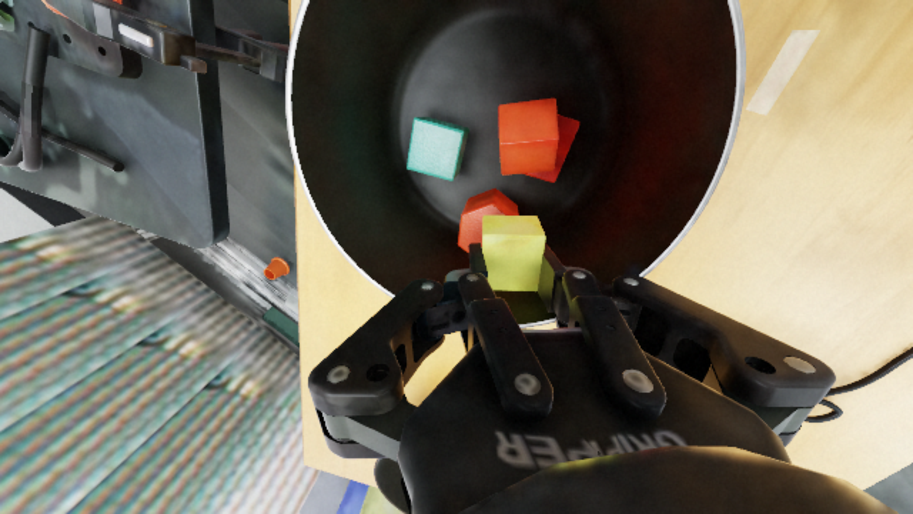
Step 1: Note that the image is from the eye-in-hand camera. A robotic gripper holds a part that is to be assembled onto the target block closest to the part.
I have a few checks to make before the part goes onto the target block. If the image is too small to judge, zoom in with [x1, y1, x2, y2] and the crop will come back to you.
[430, 120, 640, 330]
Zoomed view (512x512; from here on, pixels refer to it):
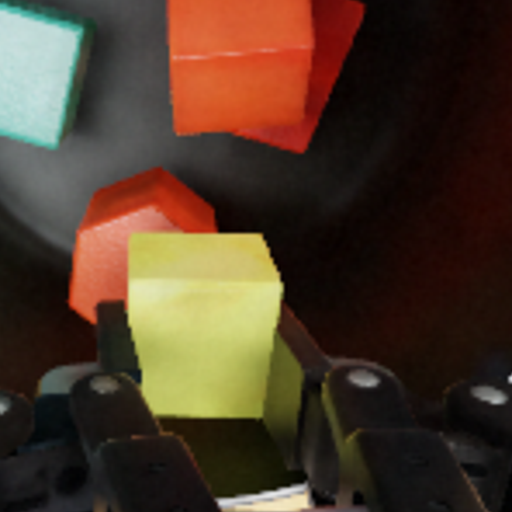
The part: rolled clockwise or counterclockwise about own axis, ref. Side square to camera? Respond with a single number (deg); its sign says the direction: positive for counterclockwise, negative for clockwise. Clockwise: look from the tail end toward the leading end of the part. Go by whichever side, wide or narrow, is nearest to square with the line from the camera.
-12
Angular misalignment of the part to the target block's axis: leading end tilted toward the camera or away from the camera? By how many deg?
toward, 2 degrees
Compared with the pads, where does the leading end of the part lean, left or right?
right
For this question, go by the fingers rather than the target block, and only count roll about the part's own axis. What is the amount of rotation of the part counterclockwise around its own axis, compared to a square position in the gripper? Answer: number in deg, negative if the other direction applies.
0
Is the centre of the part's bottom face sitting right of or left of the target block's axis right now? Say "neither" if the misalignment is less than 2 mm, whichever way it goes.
right
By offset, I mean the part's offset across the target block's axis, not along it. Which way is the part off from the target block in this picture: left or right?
right
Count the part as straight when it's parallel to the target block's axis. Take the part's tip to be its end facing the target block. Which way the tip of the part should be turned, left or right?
It should be turned to the right.
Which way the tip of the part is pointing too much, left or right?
It points too much to the left.
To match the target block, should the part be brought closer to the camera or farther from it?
Farther
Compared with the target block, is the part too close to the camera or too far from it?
Too close
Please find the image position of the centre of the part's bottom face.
x=190, y=295
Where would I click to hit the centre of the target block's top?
x=141, y=281
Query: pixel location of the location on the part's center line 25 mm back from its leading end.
x=198, y=347
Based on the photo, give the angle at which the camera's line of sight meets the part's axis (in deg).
26 degrees
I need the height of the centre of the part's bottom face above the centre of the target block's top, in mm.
12.9 mm
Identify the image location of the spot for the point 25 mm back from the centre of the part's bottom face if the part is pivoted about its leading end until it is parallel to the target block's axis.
x=190, y=342
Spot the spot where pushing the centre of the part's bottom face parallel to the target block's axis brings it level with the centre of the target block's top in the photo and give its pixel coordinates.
x=190, y=275
